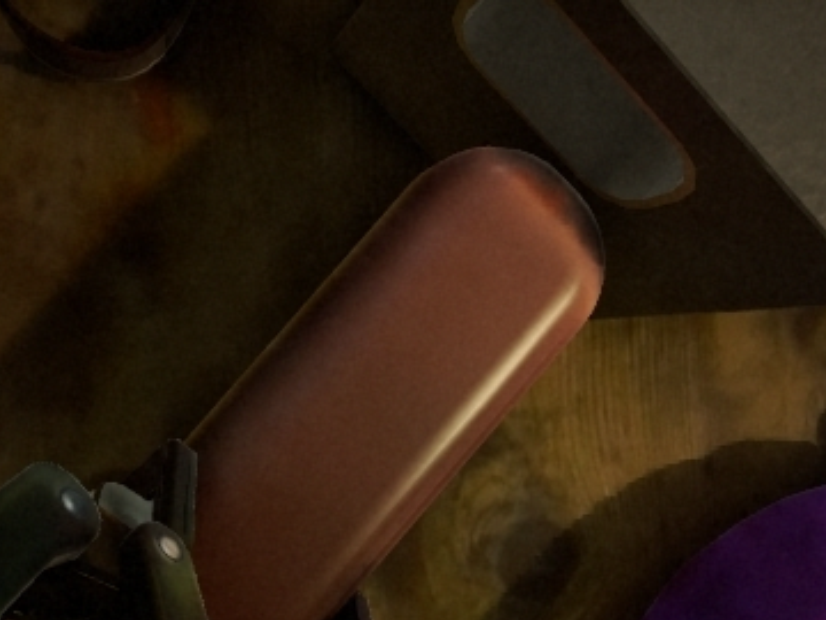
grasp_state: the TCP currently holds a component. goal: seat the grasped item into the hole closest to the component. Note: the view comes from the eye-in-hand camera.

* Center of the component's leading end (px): [553, 188]
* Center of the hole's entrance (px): [569, 101]
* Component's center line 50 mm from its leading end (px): [412, 350]
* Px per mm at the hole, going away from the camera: 2.8
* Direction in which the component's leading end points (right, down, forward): [0.66, -0.75, 0.05]
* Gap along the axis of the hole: 3.7 mm
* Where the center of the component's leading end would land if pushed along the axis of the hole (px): [563, 176]
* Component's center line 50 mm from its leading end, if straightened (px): [412, 351]
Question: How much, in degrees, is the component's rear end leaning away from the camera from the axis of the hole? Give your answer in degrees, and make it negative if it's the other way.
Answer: -1
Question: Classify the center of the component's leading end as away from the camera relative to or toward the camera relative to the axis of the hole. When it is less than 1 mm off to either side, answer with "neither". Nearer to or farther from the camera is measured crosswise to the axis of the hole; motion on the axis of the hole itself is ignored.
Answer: Away
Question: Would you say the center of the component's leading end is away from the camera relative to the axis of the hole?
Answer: Yes
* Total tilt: 1 degree
